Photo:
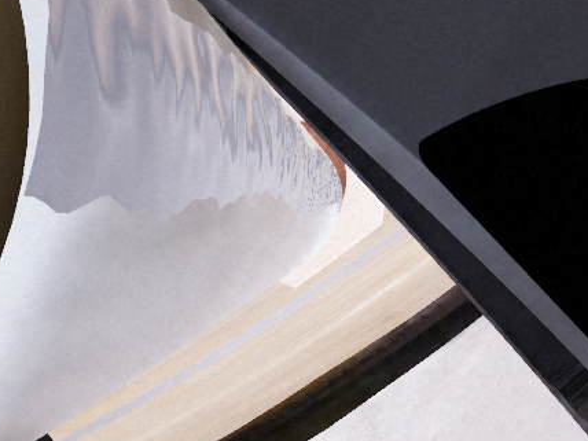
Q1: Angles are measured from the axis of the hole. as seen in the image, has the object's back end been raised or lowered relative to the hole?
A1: it's been raised.
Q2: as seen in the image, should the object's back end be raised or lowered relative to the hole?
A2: it should be lowered.
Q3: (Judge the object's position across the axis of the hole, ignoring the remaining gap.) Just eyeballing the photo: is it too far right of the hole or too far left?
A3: It's too far right.
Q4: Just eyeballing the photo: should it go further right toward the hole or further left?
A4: It should go further left.
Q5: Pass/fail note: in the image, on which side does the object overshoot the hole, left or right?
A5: Right
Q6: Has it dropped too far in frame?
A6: Yes
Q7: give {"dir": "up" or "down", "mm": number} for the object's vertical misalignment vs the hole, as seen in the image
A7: {"dir": "down", "mm": 4.1}
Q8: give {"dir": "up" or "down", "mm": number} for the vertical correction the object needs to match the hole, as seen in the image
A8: {"dir": "up", "mm": 4.1}
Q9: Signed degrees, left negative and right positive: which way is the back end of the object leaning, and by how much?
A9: +2°
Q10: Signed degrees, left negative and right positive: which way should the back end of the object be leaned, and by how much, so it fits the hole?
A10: -2°
